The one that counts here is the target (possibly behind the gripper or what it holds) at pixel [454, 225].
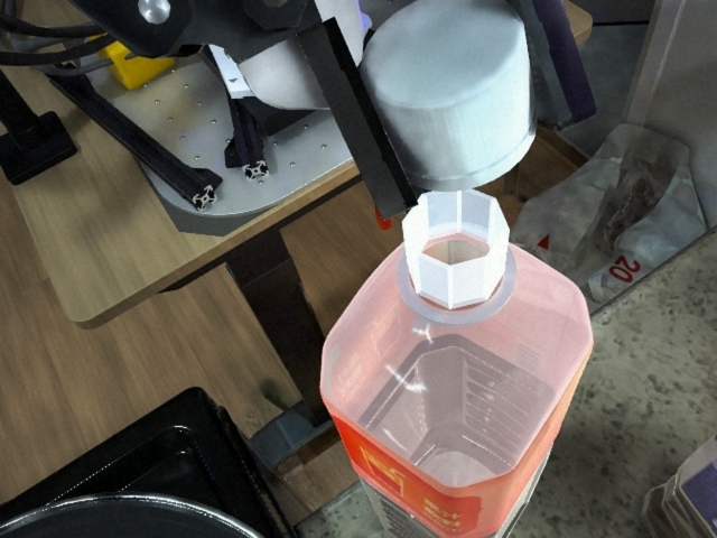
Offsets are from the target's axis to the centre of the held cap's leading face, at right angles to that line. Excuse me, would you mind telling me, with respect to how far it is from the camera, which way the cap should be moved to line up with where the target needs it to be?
Nearer the camera
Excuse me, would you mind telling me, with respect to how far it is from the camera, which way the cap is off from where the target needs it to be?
Too far from the camera
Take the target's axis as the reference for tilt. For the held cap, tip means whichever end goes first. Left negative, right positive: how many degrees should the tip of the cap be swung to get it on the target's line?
-10.4°
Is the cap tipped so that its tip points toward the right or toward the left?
Its tip points toward the right.
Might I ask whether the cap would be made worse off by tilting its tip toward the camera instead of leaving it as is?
No
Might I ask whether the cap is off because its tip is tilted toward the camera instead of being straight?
No
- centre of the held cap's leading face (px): (460, 131)
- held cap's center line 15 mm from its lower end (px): (445, 77)
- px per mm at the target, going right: 4.0
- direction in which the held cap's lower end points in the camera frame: [0.31, 0.50, 0.81]
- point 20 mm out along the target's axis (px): (454, 171)
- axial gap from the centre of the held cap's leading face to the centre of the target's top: 30.8 mm
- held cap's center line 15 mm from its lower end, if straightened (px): (460, 74)
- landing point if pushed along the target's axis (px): (459, 220)
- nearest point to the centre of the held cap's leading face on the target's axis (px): (454, 137)
